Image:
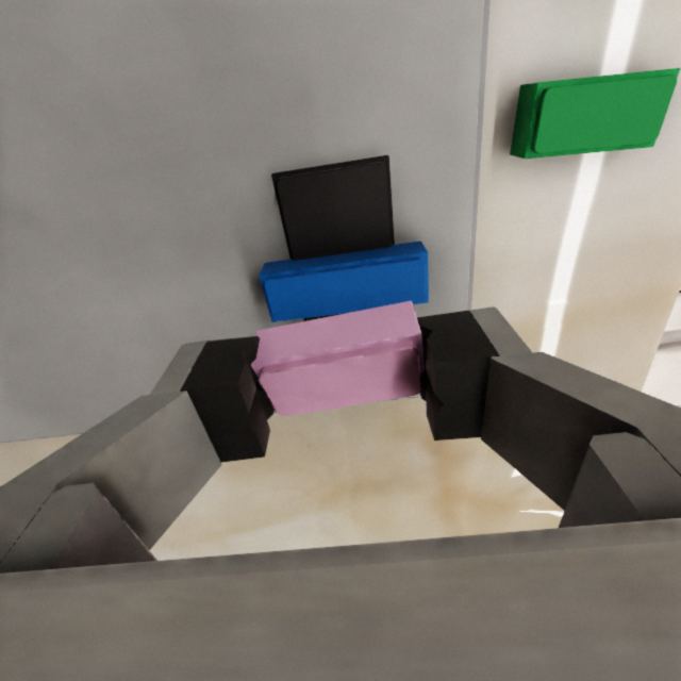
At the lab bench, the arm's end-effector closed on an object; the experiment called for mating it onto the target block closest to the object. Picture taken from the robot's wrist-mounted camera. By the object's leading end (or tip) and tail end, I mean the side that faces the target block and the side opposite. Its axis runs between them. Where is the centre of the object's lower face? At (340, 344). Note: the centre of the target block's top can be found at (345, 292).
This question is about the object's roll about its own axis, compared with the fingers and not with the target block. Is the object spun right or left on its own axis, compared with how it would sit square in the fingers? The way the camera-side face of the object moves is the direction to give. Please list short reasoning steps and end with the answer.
Across its leading end, its midline runs from (269, 357) to (414, 330)
Square in the fingers, that would run from (267, 352) to (415, 335)
So it's rolled about 5° left
Answer: Left

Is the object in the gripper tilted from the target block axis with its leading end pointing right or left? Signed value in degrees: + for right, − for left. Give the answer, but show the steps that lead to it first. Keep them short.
Leading end at (340, 344)
10 mm back along its center line: (342, 379)
If it were straight, that would be at (340, 373)
The difference has a component of 1.3 px right
At about 5.2 px/mm, that's 1.3 / 5.2 = 0.2 mm
Its tail end leans asin(0.2 / 10) = 1° that way, so its leading end points left
Answer: -1

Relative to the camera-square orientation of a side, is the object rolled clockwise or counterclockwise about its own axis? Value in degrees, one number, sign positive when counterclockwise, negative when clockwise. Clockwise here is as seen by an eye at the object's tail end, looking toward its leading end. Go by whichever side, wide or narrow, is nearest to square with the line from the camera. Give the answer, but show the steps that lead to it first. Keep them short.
Across its leading end, its midline runs from (269, 357) to (414, 330)
Square to the camera, that would run from (265, 348) to (414, 340)
So it's rolled about 10° counterclockwise
Answer: 10

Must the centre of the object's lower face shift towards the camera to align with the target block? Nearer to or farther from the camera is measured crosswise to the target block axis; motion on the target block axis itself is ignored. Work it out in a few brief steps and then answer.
Leading end at (340, 344), target block at (345, 292)
Gap along the axis ≈ 30.2 mm
Pushed straight on, it lands at (339, 286)
Its miss has a component of 6.1 px towards the camera
Scale that way ≈ 3.21 px/mm
Offset = 6.1 / 3.21 = 1.9 mm
Answer: No

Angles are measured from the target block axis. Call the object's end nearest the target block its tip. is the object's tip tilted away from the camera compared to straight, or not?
no

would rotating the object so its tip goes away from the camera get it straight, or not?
yes

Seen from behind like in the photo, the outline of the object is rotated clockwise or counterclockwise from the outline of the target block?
counterclockwise

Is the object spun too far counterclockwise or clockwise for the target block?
Counterclockwise
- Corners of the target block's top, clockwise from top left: (261, 280), (425, 257), (426, 303), (273, 323)
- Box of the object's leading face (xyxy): [255, 300, 417, 380]
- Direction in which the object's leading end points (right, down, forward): [-0.04, -0.67, 0.74]
